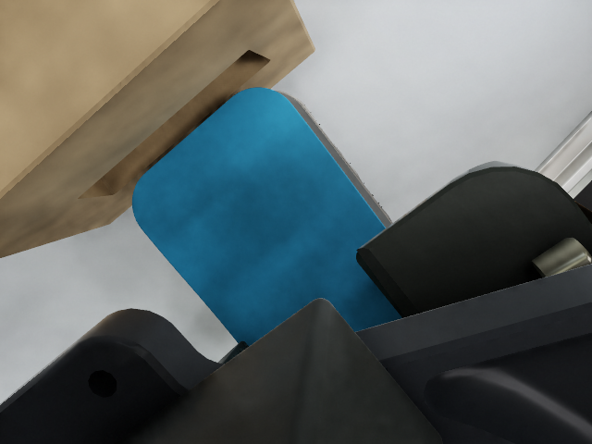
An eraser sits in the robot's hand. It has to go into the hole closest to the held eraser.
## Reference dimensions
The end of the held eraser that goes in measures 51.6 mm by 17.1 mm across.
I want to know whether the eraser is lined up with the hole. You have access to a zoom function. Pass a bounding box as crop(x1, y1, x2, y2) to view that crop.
crop(0, 0, 360, 360)
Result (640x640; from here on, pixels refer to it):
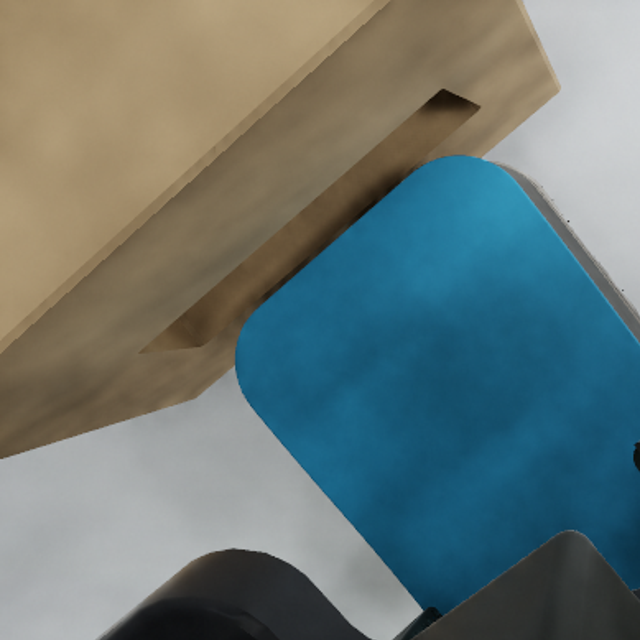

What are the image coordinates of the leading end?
(349, 239)

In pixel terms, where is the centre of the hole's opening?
(312, 229)

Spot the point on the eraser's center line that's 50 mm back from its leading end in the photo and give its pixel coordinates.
(565, 509)

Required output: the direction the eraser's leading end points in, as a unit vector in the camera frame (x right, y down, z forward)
[-0.62, -0.78, -0.03]

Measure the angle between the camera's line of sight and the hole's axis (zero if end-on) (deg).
76.3 degrees

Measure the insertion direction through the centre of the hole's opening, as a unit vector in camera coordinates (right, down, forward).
[-0.62, -0.79, -0.04]

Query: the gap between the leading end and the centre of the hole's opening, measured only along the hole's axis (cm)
0.3 cm

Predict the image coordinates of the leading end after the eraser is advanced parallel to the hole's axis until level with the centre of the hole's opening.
(338, 225)

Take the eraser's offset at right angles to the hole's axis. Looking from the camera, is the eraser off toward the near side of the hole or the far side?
Far side

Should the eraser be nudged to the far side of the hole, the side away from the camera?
No

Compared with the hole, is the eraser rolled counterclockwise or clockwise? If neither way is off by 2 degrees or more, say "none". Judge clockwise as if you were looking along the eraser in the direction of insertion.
none

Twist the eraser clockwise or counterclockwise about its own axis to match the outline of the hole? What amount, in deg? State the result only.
Clockwise, 1.4 degrees

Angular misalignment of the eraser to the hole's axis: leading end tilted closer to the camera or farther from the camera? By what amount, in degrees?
Farther, 0.5 degrees

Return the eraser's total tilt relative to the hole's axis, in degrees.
0.6 degrees
